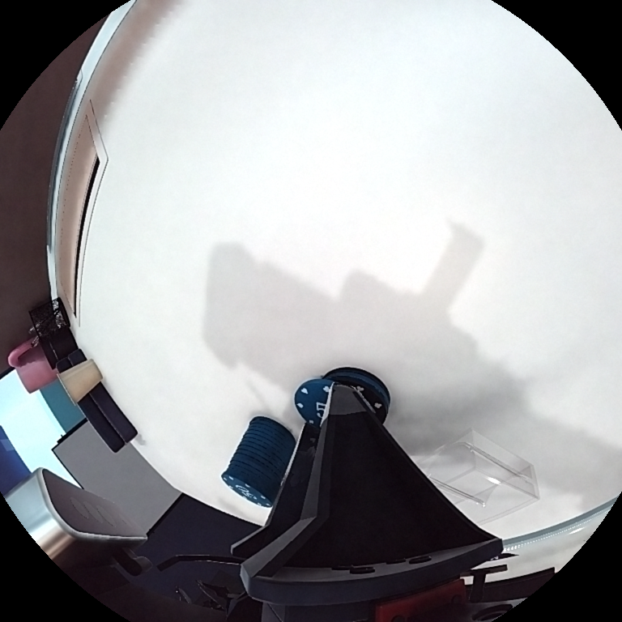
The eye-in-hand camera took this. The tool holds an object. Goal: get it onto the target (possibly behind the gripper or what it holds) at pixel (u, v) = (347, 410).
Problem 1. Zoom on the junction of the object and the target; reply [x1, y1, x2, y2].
[260, 310, 440, 490]
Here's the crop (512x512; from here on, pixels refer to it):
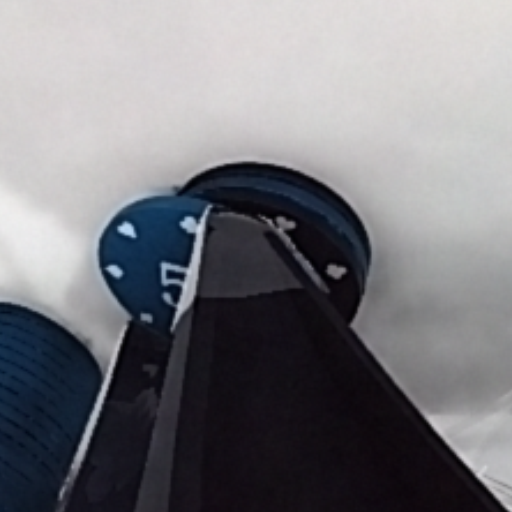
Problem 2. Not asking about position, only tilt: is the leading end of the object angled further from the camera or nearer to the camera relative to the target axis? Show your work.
Leading end at (206, 280)
10 mm back along its center line: (182, 323)
If it were straight, that would be at (185, 322)
The difference has a component of 2.2 px further from the camera
At about 3.62 px/mm, that's 2.2 / 3.62 = 0.6 mm
Its tail end leans asin(0.6 / 10) = 3° that way, so its leading end points nearer to the camera
Answer: Nearer
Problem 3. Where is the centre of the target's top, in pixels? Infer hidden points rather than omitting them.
(250, 284)
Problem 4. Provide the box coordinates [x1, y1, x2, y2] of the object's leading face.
[105, 195, 315, 350]
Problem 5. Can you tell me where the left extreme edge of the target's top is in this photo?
(149, 241)
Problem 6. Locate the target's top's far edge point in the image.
(221, 342)
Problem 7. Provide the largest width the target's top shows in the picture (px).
218
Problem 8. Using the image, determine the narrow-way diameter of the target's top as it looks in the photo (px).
145
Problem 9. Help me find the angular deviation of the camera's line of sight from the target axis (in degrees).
49
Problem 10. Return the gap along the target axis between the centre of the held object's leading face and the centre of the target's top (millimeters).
3.9
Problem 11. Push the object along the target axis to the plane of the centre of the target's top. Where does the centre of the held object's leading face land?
(213, 265)
